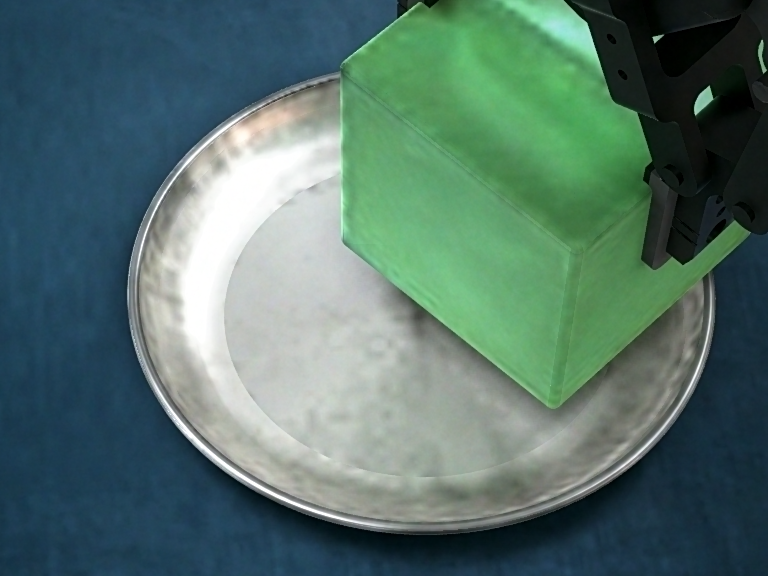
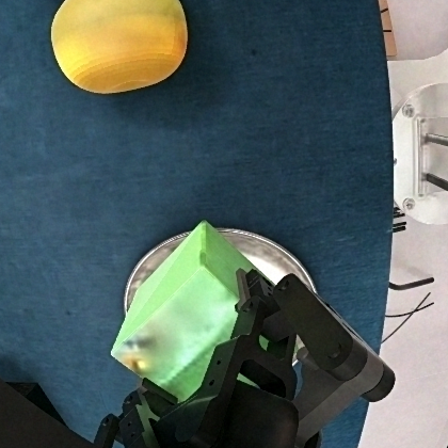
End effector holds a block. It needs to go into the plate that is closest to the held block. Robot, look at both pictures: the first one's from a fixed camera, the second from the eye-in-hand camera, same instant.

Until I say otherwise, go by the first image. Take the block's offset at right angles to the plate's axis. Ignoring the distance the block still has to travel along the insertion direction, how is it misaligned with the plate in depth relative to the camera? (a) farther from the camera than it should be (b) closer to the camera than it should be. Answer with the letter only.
a

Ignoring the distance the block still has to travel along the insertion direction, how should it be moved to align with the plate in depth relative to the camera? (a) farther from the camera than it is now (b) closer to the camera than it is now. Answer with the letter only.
b

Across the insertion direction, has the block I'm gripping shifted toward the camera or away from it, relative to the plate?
It has shifted away from the camera.

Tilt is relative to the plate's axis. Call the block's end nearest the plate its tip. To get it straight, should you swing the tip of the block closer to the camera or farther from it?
closer

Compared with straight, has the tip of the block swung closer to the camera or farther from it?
farther

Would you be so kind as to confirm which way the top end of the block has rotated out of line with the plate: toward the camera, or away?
Toward

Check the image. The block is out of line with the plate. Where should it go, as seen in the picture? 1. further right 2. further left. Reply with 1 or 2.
2

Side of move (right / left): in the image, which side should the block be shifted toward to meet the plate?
Left
